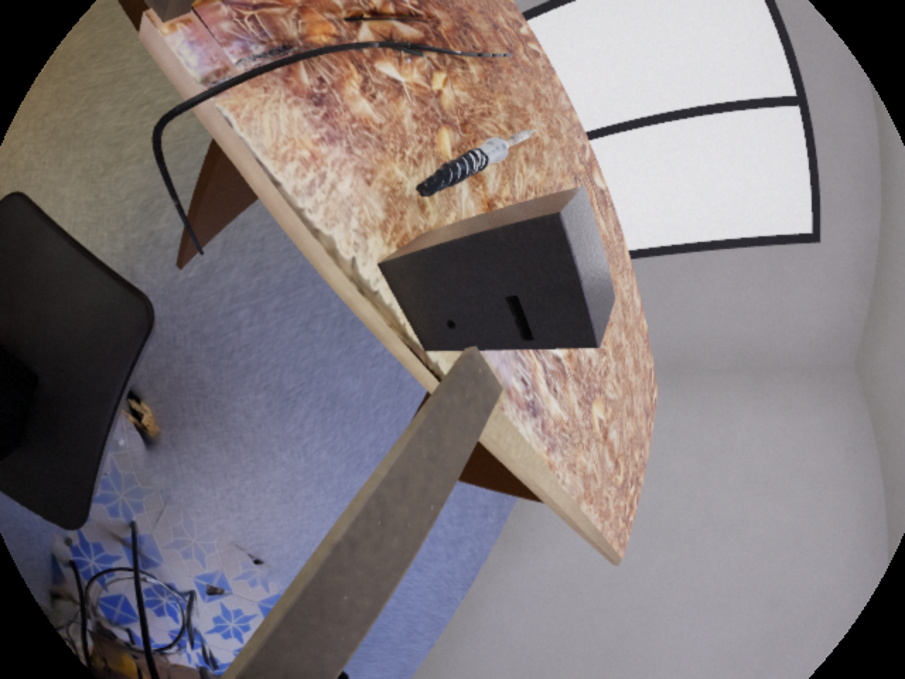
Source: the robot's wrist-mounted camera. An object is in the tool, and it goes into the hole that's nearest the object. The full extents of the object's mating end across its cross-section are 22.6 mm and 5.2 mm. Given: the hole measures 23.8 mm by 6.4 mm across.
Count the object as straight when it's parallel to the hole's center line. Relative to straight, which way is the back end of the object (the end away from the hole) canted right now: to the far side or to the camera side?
Camera side

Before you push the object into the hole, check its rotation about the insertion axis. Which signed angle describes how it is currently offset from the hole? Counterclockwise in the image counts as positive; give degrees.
+8°

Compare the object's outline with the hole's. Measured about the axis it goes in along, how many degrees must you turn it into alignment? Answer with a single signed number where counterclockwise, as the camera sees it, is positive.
-8 degrees

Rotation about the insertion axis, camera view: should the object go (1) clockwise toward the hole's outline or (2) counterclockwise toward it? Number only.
1

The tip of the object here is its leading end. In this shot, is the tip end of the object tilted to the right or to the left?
It's tilted to the left.
